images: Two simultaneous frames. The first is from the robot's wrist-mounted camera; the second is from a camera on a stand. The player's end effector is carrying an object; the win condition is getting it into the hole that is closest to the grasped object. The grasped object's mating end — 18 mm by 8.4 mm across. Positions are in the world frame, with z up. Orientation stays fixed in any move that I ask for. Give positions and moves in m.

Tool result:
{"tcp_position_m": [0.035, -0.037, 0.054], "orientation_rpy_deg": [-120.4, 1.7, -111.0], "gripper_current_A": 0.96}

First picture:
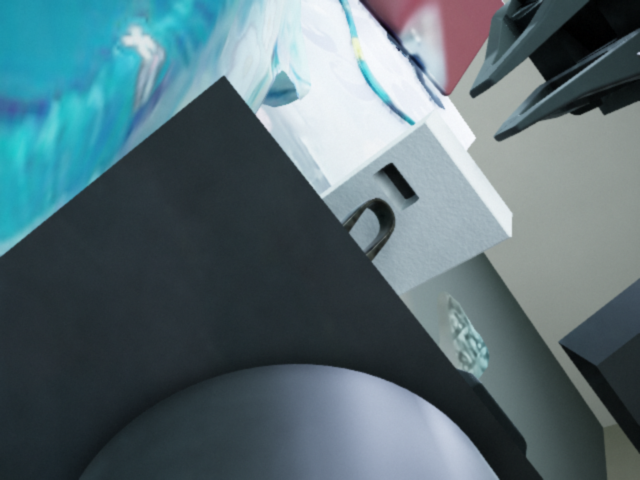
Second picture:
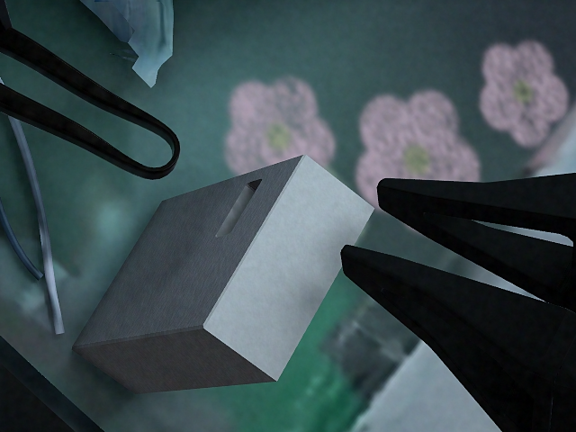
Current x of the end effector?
0.035

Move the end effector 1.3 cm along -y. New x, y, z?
[0.035, -0.050, 0.054]
